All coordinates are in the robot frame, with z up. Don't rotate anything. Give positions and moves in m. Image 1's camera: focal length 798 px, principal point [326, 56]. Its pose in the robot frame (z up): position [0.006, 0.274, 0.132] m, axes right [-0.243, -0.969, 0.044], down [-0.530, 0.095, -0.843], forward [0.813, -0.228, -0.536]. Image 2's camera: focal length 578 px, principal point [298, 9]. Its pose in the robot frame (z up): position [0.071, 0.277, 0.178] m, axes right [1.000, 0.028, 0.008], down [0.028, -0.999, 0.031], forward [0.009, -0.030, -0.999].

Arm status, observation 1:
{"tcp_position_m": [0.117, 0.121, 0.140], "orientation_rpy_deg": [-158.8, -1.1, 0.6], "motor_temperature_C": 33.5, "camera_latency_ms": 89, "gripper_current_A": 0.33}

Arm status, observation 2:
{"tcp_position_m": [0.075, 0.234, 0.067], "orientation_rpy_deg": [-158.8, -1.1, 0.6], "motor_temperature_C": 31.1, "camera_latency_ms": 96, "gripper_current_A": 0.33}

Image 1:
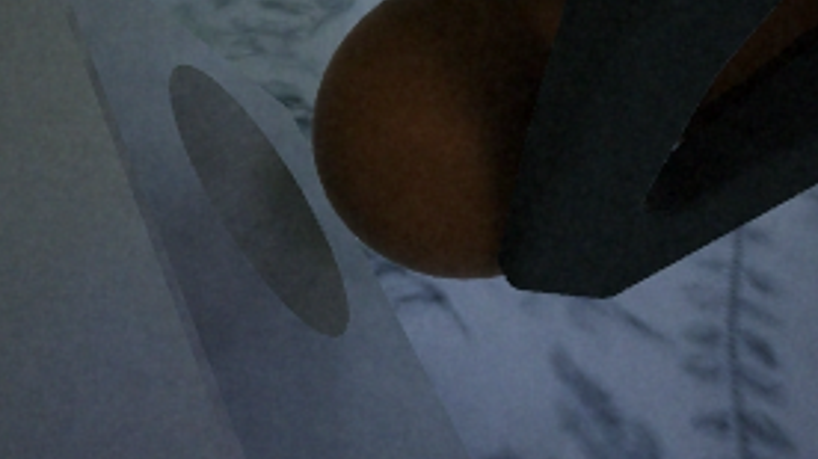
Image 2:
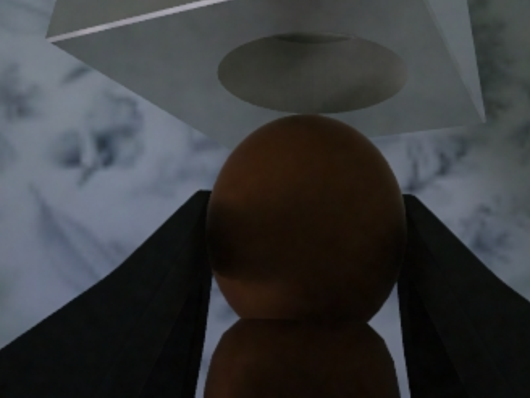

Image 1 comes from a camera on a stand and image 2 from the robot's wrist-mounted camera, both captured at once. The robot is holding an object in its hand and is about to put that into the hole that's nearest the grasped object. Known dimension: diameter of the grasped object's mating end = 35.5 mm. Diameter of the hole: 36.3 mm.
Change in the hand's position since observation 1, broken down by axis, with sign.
[-0.042, 0.113, -0.073]
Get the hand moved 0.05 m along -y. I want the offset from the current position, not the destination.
[0.000, -0.050, 0.000]
